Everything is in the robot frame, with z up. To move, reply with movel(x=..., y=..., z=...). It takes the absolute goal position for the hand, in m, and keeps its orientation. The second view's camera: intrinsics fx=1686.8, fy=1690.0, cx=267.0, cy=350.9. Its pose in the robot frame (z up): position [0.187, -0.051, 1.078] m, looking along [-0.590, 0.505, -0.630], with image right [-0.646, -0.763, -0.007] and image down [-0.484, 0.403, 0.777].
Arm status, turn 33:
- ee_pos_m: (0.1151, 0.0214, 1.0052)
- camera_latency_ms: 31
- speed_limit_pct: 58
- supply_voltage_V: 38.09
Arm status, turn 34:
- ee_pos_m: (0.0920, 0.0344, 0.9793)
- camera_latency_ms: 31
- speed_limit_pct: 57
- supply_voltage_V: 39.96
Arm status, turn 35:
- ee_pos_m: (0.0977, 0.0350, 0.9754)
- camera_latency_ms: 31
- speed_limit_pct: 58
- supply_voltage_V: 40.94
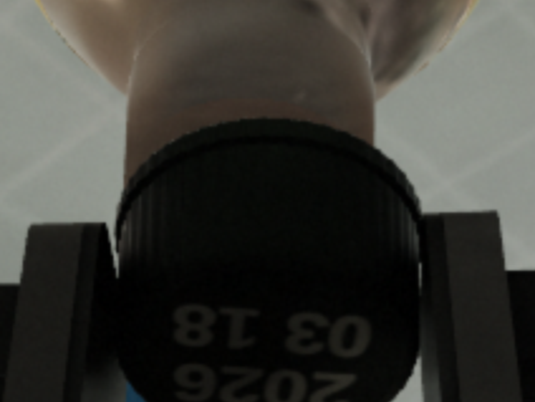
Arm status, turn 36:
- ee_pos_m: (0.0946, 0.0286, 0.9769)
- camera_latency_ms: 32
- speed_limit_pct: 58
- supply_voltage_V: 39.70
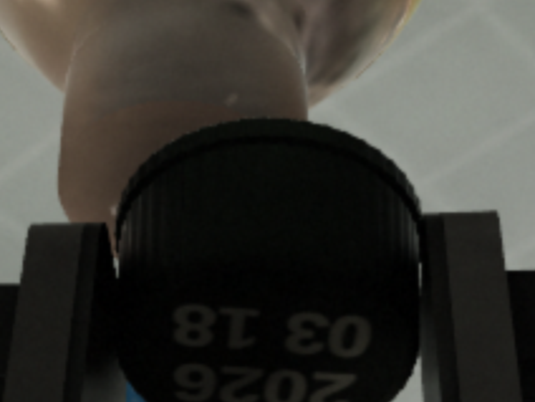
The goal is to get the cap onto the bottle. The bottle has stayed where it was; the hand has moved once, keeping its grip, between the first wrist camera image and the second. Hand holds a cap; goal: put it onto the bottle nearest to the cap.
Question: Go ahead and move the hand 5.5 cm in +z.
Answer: movel(x=0.0946, y=0.0286, z=1.0319)
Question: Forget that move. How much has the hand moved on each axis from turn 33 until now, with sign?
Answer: (-0.0205, 0.0072, -0.0283)
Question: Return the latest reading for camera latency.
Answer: 32 ms
